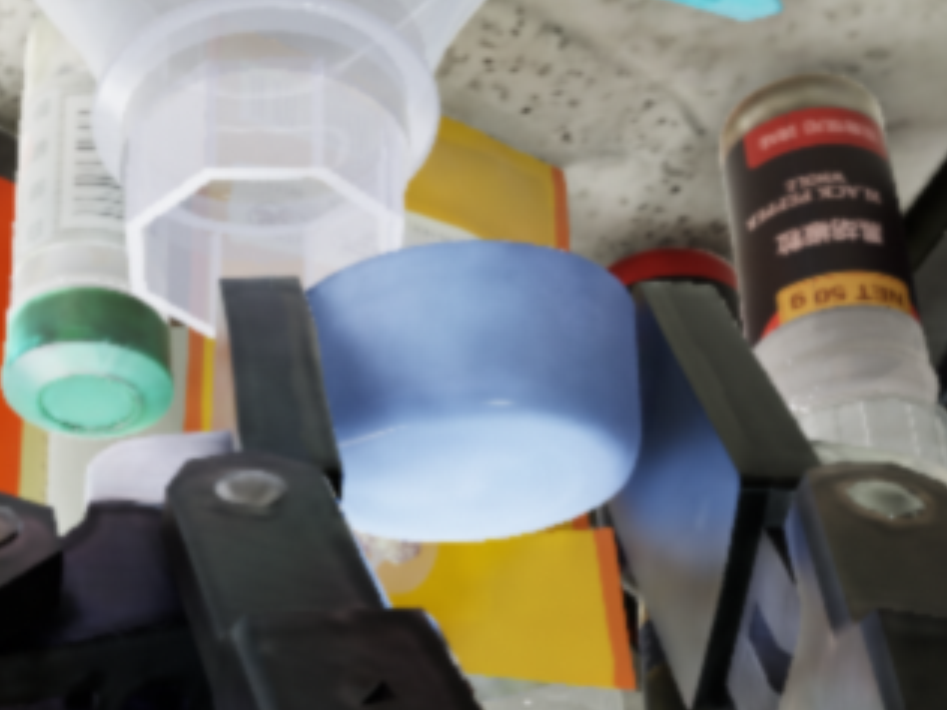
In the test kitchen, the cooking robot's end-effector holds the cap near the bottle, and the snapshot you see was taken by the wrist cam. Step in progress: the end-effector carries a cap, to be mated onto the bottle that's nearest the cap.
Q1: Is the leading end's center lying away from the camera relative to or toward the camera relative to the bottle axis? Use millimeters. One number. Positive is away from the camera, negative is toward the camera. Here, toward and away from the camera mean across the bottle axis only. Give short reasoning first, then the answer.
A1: Leading end at (453, 330), bottle at (263, 258)
Gap along the axis ≈ 5.5 mm
Pushed straight on, it lands at (450, 281)
Its miss has a component of 34.6 px away from the camera
Scale that way ≈ 6.66 px/mm
Offset = 34.6 / 6.66 = 5.2 mm
So: 5.2

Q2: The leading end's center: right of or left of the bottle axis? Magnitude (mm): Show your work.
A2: Leading end at (453, 330), bottle at (263, 258)
Gap along the axis ≈ 5.5 mm
Pushed straight on, it lands at (450, 281)
Its miss has a component of 186.1 px right
Scale that way ≈ 10.93 px/mm
Offset = 186.1 / 10.93 = 17.0 mm
So: 17.0 mm right

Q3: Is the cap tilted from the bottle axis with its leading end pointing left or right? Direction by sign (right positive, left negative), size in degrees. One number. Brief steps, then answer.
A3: Leading end at (453, 330)
10 mm back along its center line: (459, 428)
If it were straight, that would be at (459, 422)
The difference has a component of 0.4 px right
At about 11.37 px/mm, that's 0.4 / 11.37 = 0.0 mm
Its back end leans asin(0.0 / 10) = 0° that way
So: 0

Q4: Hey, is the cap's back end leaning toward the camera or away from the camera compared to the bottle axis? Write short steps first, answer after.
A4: If it were straight, the cap would be seen about 55° from end-on
It's seen about 62° from end-on
Its back end leans 62 - 55 = 7° away from the camera, so its leading end points toward the camera
So: away

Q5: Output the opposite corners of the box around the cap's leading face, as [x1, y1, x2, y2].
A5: [279, 237, 635, 408]

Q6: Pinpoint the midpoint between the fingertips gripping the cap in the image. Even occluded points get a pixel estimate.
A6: (452, 373)

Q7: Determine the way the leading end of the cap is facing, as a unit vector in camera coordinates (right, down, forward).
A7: [0.01, -0.93, 0.36]

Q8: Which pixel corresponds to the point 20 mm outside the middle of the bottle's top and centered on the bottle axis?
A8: (264, 442)
